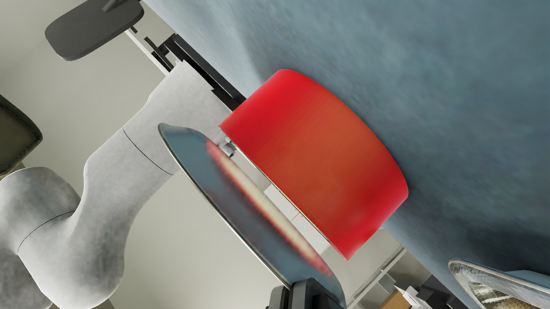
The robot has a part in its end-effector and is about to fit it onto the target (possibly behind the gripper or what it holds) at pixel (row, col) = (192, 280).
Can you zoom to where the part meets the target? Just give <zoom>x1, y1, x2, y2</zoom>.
<zoom>140, 69, 380, 309</zoom>
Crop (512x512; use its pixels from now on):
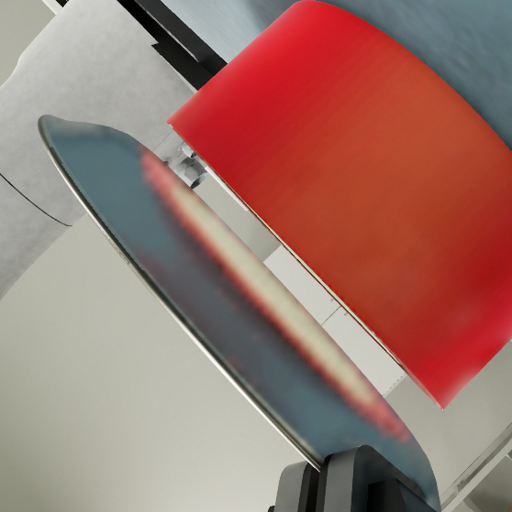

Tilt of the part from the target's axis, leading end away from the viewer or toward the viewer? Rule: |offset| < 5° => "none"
none

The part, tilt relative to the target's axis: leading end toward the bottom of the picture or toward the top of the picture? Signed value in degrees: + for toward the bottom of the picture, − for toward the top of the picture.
1
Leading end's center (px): x=277, y=288
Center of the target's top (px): x=299, y=262
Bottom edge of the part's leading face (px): x=431, y=454
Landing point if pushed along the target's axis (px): x=302, y=264
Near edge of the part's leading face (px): x=267, y=299
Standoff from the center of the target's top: 8.6 mm

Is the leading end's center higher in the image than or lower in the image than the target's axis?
Lower

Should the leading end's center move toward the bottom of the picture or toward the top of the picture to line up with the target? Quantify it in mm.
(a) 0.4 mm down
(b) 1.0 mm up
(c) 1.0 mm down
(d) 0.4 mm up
b
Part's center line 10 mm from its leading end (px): x=249, y=315
